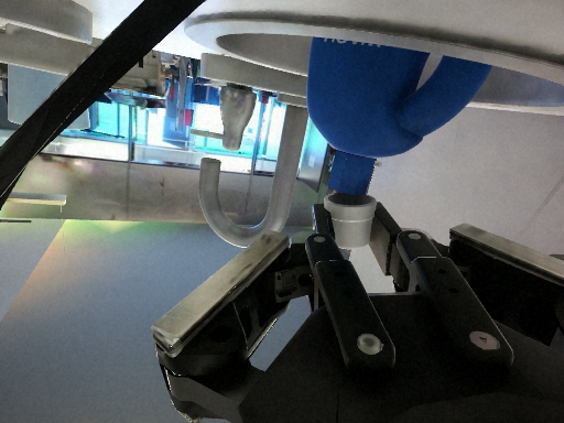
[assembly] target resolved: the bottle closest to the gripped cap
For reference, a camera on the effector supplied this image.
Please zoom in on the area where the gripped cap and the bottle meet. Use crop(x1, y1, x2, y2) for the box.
crop(310, 150, 430, 270)
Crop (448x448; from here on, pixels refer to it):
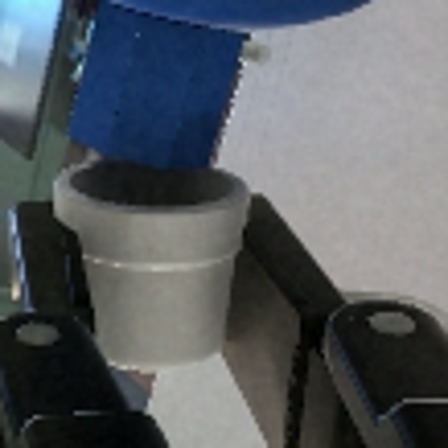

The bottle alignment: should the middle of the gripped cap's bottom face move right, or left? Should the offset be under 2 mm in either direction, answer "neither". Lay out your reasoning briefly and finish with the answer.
Leading end at (150, 182), bottle at (137, 145)
Gap along the axis ≈ 3.7 mm
Pushed straight on, it lands at (157, 156)
Its miss has a component of 22.9 px right
Scale that way ≈ 7.62 px/mm
Offset = 22.9 / 7.62 = 3.0 mm
Answer: left

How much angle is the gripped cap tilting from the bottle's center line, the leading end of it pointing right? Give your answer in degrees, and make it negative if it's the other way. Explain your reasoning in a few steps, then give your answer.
Leading end at (150, 182)
20 mm back along its center line: (144, 320)
If it were straight, that would be at (115, 318)
The difference has a component of 28.8 px right
At about 7.37 px/mm, that's 28.8 / 7.37 = 3.9 mm
Its tail end leans asin(3.9 / 20) = 11° that way, so its leading end points left
Answer: -11
